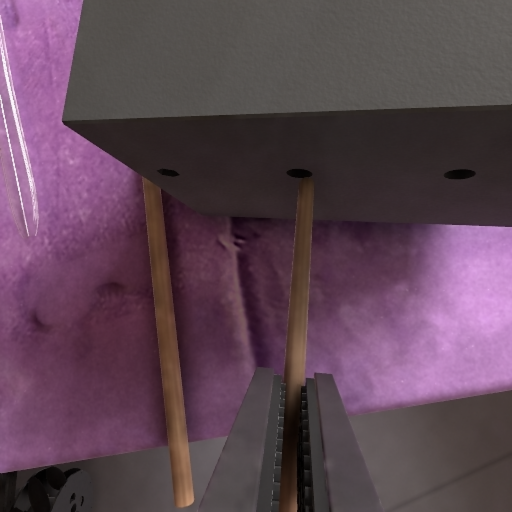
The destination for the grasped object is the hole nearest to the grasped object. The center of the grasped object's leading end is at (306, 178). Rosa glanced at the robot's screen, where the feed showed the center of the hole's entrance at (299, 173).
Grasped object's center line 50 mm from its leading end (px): (294, 367)
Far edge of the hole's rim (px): (299, 178)
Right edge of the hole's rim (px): (312, 174)
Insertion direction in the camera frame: [0.10, -0.99, 0.14]
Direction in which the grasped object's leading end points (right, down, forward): [0.08, -0.99, 0.13]
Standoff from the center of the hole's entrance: 1.9 mm
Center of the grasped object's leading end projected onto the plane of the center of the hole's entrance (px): (307, 171)
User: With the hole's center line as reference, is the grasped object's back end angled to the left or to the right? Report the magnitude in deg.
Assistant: Right, 1 deg
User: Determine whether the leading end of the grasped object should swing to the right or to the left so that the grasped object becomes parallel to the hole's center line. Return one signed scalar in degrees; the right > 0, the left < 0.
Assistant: 1
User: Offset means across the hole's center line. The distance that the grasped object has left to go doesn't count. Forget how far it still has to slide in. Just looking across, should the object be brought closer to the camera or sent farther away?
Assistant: farther away
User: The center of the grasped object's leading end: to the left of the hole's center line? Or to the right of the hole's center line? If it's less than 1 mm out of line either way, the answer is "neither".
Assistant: Right
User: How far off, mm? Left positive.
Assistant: -2.2 mm
